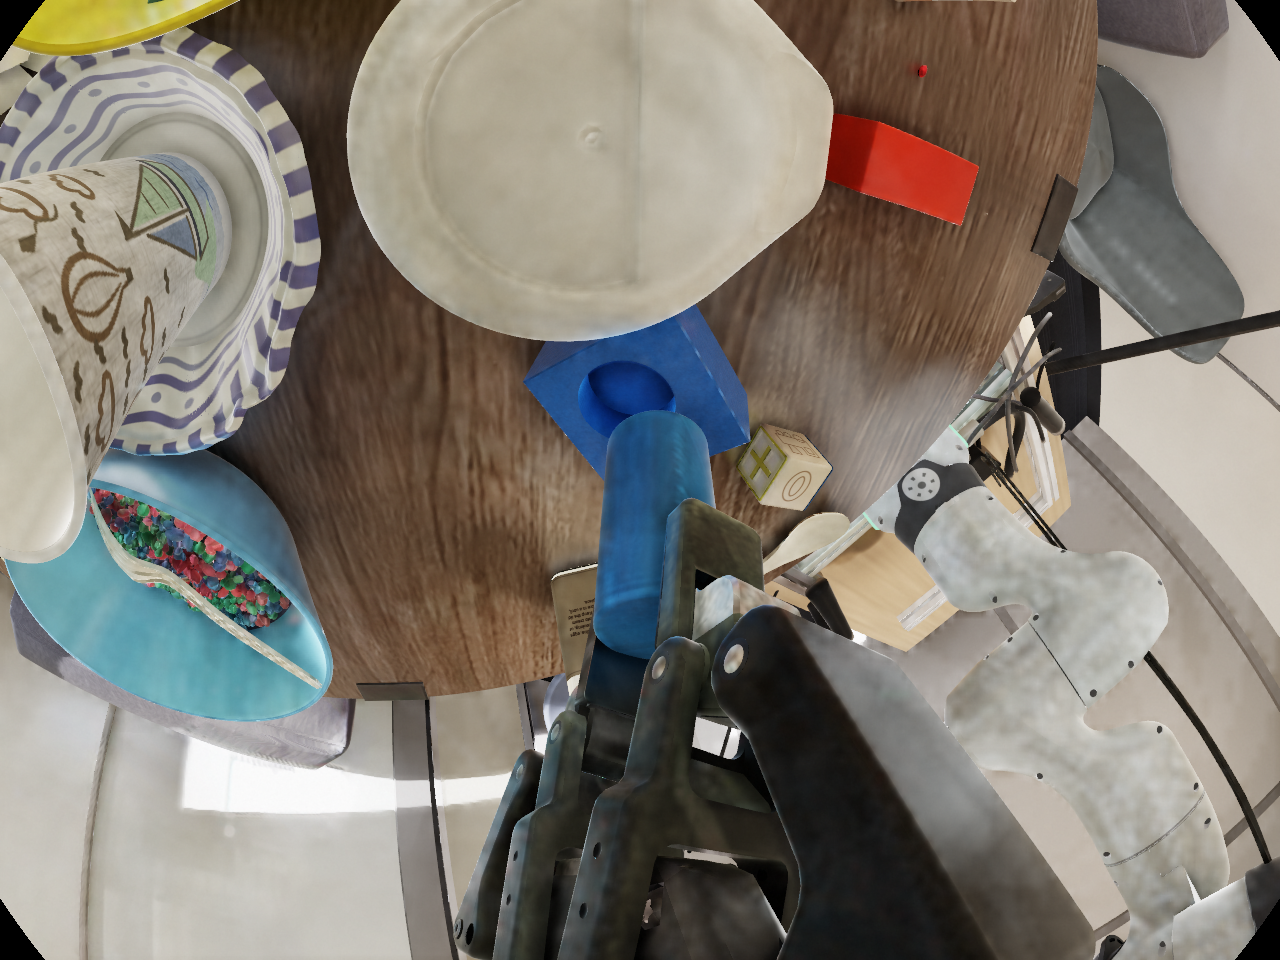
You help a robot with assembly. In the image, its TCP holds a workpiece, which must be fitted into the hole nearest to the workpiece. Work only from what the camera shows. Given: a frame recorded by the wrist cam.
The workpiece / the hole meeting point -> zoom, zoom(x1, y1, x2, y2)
zoom(500, 280, 820, 600)
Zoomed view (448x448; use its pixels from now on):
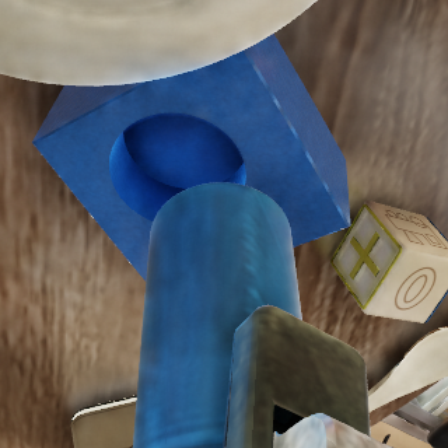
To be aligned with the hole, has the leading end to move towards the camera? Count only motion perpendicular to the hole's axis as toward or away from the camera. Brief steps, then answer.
Leading end at (220, 236), hole at (176, 173)
Gap along the axis ≈ 23.0 mm
Pushed straight in, it lands at (230, 175)
Its miss has a component of 8.3 px towards the camera
Scale that way ≈ 3.5 px/mm
Offset = 8.3 / 3.5 = 2.4 mm
Final answer: No
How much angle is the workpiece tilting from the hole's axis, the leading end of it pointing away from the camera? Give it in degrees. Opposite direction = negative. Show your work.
Leading end at (220, 236)
30 mm back along its center line: (222, 345)
If it were straight, that would be at (204, 341)
The difference has a component of 1.2 px away from the camera
At about 3.77 px/mm, that's 1.2 / 3.77 = 0.3 mm
Its tail end leans asin(0.3 / 30) = 1° that way, so its leading end points towards the camera
Final answer: -1
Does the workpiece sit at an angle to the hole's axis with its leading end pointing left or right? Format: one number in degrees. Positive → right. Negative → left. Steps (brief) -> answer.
Leading end at (220, 236)
30 mm back along its center line: (222, 345)
If it were straight, that would be at (204, 341)
The difference has a component of 18.7 px right
At about 5.56 px/mm, that's 18.7 / 5.56 = 3.4 mm
Its tail end leans asin(3.4 / 30) = 7° that way, so its leading end points left
Final answer: -7
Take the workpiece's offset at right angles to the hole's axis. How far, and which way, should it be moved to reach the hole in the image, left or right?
12.3 mm left
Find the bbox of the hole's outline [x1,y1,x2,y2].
[109, 112, 245, 227]
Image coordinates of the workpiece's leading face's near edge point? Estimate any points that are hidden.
(234, 181)
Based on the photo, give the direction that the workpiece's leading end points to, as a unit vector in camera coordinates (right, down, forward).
[0.01, -0.69, 0.72]
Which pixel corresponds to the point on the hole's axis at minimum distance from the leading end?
(161, 233)
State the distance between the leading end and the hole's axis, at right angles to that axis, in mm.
12.6
